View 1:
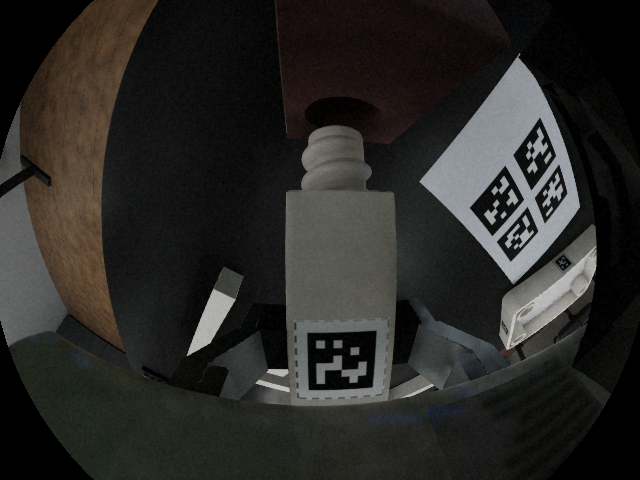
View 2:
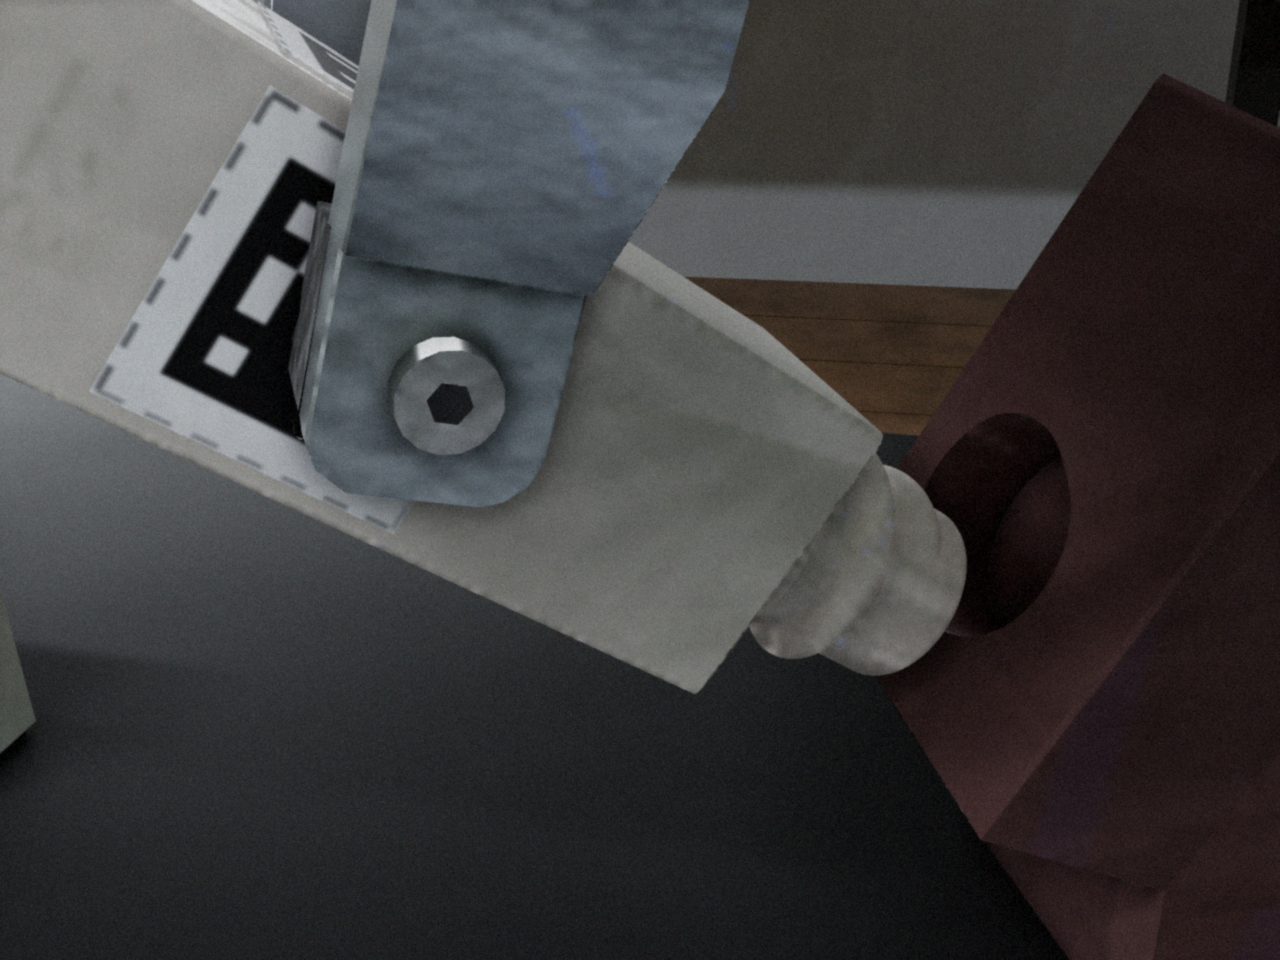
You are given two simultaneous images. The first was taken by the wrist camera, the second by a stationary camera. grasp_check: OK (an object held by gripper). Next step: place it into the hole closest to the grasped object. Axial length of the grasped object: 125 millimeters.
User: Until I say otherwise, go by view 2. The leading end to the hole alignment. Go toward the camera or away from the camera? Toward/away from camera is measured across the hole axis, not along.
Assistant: toward

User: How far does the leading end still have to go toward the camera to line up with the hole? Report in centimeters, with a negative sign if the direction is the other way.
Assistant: 0.51

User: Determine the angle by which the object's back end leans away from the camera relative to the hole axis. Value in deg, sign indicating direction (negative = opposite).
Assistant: -2

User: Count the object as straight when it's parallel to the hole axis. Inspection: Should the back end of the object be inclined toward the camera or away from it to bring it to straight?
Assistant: The back end should be inclined 2° away from the camera.

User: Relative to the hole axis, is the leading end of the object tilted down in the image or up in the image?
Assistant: down

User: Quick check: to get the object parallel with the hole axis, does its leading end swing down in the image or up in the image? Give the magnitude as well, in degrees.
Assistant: 7° up

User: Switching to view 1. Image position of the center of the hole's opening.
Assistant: [343, 115]

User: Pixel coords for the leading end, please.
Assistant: [335, 138]

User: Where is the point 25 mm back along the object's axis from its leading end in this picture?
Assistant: [337, 201]

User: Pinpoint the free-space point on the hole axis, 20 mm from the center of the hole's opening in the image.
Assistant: [345, 171]

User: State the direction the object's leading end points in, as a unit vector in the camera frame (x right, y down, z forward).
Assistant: [-0.01, -1.00, 0.07]

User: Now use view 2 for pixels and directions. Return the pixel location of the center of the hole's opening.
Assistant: [988, 521]

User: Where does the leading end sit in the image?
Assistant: [899, 592]

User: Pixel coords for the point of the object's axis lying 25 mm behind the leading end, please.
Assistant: [734, 501]

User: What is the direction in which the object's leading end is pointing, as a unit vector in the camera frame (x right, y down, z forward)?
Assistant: [0.77, 0.42, 0.48]

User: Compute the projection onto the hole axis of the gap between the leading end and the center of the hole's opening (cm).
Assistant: 0.40

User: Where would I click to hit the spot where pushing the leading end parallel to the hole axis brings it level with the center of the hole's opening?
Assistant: [925, 602]

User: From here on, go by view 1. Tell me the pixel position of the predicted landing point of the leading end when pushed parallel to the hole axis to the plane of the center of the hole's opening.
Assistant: [335, 129]
